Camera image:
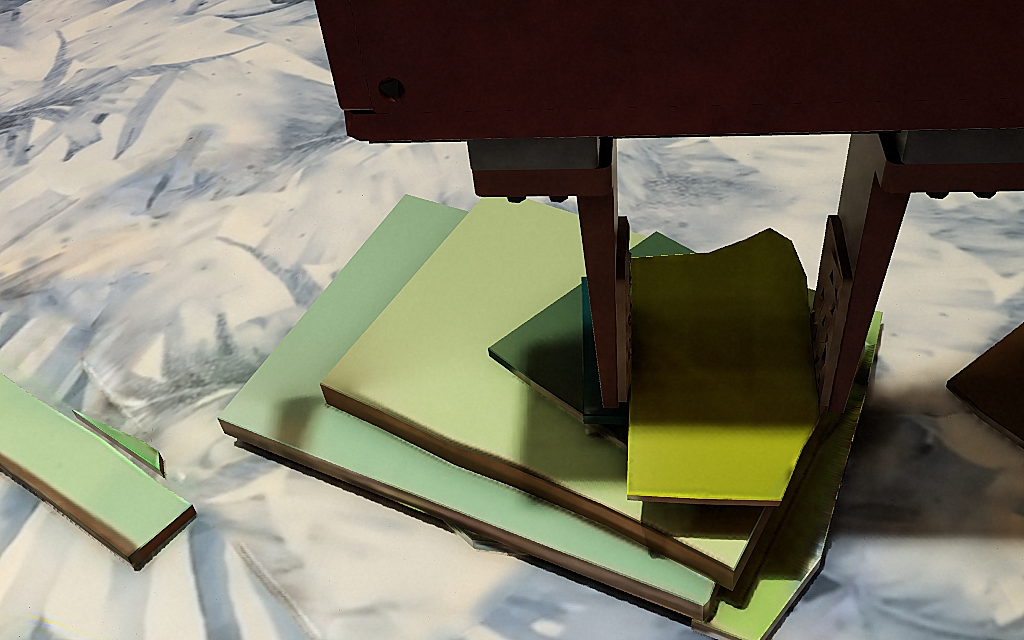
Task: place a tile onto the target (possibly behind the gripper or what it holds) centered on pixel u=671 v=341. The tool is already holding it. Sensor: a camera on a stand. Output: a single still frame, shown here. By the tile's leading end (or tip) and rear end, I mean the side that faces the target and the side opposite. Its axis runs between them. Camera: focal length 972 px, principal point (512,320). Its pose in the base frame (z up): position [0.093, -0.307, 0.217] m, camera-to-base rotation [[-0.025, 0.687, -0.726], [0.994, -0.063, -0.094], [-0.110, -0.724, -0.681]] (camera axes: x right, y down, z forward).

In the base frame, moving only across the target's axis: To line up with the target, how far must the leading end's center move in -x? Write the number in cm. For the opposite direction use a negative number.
2.42
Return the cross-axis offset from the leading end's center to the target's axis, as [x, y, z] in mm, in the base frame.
[-24.2, -9.4, 0.0]
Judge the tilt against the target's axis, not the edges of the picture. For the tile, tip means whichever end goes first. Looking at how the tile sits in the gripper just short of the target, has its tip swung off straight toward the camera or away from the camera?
Its tip has swung 21° away from the camera.
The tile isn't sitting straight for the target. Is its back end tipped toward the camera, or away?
Toward
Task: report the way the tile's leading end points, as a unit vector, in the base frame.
[-0.35, 0.01, -0.94]
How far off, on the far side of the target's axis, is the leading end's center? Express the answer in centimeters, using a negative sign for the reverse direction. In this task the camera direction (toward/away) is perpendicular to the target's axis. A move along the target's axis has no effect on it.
-2.28
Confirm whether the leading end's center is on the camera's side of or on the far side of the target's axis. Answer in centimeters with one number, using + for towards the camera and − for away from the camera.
2.28
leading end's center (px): (720,362)
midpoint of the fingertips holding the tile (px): (719,371)
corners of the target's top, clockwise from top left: (581,275), (760,272), (779,419), (570,419)
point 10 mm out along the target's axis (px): (671,314)
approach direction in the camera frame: [0.11, 0.72, 0.68]
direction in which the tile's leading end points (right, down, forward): [0.12, 0.43, 0.89]
